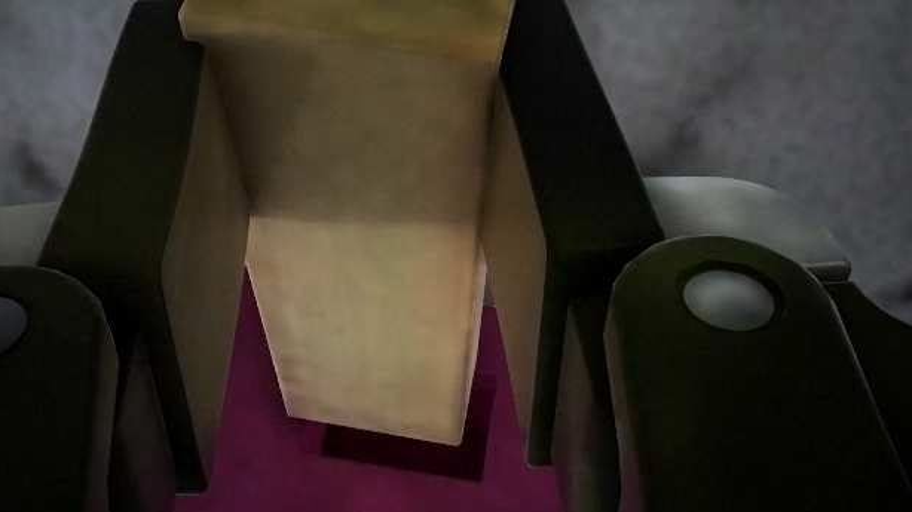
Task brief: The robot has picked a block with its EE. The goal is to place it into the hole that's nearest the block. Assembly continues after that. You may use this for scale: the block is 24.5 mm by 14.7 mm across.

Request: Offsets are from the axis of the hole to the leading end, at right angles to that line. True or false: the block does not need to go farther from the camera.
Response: True
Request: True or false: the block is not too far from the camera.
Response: False
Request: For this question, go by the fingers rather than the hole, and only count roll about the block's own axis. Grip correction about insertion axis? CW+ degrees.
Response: -14.6°
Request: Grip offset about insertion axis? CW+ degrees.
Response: +14.6°
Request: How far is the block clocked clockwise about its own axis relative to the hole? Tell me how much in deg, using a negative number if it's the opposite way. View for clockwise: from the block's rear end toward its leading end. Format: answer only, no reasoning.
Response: 1.1
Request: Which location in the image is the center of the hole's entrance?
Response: (400, 412)
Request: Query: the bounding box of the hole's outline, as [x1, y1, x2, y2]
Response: [296, 348, 499, 482]
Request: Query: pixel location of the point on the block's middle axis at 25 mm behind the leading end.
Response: (378, 295)
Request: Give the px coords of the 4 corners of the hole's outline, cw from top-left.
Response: (323, 348), (499, 376), (484, 482), (296, 451)
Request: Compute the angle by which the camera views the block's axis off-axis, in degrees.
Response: 25.6
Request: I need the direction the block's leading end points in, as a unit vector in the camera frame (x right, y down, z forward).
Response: [-0.03, 0.54, 0.84]
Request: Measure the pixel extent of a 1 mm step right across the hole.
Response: 7.0
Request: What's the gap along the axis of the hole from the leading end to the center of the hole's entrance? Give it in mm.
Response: 2.8 mm
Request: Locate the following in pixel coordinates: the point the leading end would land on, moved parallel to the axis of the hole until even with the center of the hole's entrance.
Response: (384, 393)
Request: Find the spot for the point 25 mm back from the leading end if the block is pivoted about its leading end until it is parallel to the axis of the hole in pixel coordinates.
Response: (380, 295)
